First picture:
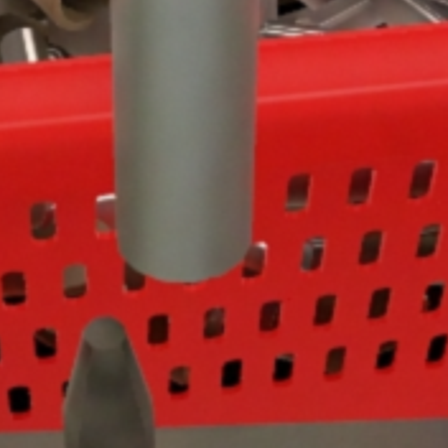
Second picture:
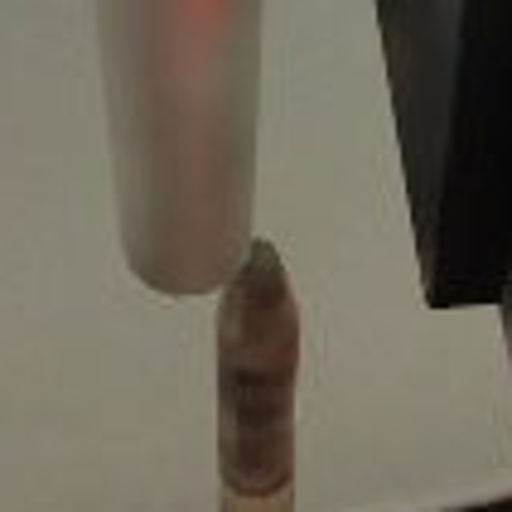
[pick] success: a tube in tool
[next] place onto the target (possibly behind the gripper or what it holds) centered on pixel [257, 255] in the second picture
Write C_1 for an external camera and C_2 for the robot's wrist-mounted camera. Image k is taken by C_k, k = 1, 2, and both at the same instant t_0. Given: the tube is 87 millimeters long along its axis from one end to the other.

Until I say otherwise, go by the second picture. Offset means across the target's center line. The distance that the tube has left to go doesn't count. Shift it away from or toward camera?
Away

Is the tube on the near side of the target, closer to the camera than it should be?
Yes

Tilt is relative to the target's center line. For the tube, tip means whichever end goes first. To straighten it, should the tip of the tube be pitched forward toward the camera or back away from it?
The tip should be pitched forward toward the camera.

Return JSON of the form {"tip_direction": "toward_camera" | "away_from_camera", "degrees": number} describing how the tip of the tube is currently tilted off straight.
{"tip_direction": "away_from_camera", "degrees": 7.7}

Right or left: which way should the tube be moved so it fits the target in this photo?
right
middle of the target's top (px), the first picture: (105, 332)
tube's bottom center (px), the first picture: (183, 237)
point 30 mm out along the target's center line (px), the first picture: (95, 100)
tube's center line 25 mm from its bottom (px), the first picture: (184, 6)
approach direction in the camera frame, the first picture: [-0.04, 0.69, 0.72]
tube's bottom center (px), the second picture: (186, 238)
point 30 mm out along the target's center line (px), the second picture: (257, 67)
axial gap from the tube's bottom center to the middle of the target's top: 9.7 mm
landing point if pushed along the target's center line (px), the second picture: (189, 291)
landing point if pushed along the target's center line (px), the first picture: (183, 306)

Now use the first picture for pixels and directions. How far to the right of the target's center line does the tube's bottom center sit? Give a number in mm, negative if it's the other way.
+7.2

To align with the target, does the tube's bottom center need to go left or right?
left
